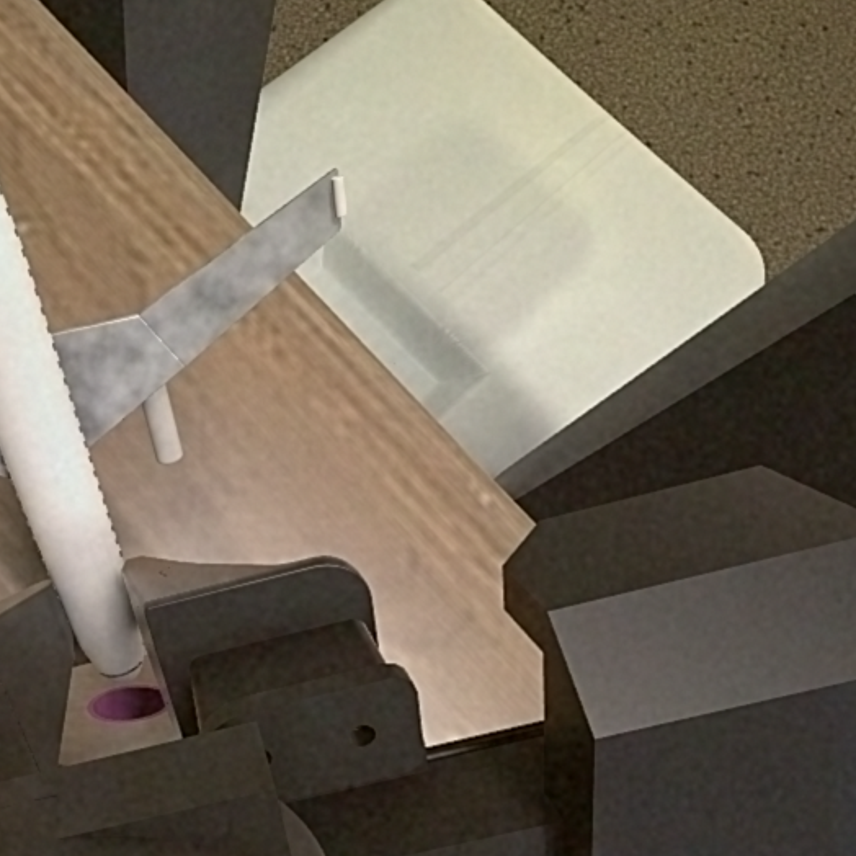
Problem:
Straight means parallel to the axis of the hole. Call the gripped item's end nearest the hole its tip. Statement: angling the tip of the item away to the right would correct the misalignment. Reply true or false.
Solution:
false
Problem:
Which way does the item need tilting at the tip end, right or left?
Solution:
Left
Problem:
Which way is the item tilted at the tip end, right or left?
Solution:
Right
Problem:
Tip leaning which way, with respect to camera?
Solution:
Away from the camera.
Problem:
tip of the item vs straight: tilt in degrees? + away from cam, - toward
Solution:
+18°
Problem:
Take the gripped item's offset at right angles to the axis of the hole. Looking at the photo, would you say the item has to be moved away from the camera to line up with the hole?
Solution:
No
